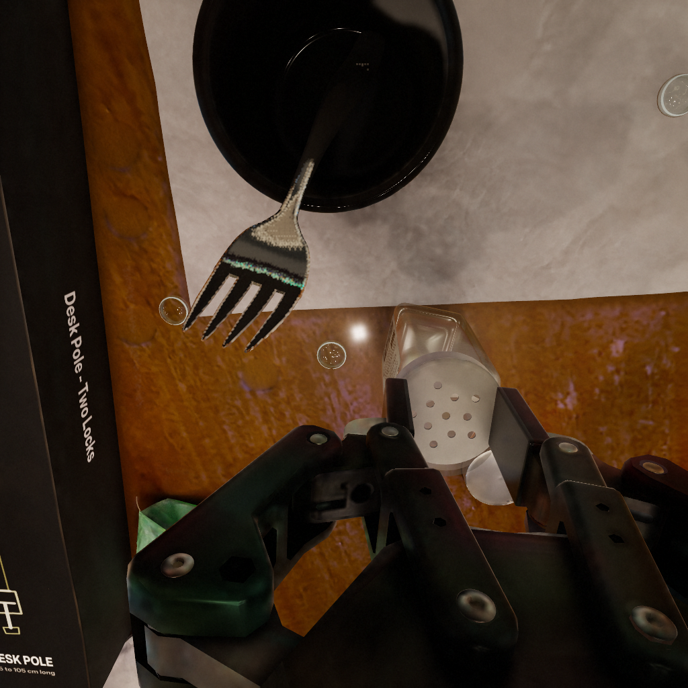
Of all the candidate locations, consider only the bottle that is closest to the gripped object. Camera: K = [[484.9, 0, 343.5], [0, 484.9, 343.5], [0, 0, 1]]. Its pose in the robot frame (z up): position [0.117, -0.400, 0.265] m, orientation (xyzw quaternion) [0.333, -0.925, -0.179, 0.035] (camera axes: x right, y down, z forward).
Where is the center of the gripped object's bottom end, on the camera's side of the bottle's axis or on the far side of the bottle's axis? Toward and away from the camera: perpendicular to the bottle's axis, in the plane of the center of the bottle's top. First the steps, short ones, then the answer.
Leading end at [443, 403], bottle at [448, 435]
Gap along the axis ≈ 3.0 mm
Pushed straight on, it lands at [441, 400]
Its miss has a component of 35.3 px towards the camera
Scale that way ≈ 2.34 px/mm
Offset = 35.3 / 2.34 = 15.1 mm
Answer: camera's side
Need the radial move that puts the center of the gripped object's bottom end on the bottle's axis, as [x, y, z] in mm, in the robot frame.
[-12.0, 9.3, 0.0]
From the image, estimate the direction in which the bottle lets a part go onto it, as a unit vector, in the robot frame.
[0.00, 0.00, -1.00]
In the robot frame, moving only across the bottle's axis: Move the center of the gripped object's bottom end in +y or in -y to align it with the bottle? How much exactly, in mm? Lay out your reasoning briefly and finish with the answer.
Move right ≈ -1.3 mm, along [-0.55, -0.84, 0.00]
Move away from the camera ≈ 15.1 mm, along [-0.84, 0.55, 0.00]
y: -1.3 × -0.84 + 15.1 × 0.55 = 9.4 mm
Answer: +y, 9.4 mm
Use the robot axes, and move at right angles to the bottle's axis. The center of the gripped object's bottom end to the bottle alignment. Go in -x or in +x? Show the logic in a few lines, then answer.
Move right ≈ -1.3 mm, along [-0.55, -0.84, 0.00]
Move away from the camera ≈ 15.1 mm, along [-0.84, 0.55, 0.00]
x: -1.3 × -0.55 + 15.1 × -0.84 = -12.0 mm
Answer: -x
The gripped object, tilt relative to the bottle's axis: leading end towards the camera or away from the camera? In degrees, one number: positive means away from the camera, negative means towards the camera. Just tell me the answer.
+5
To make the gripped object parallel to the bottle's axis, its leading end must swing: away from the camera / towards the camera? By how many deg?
towards, 5°
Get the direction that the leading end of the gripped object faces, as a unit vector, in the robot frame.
[-0.05, 0.07, -1.00]
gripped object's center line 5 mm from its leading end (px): [445, 409]
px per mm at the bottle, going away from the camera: 2.3
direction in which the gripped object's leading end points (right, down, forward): [0.05, -0.27, 0.96]
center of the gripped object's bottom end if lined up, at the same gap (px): [449, 439]
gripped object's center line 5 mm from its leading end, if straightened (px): [445, 410]
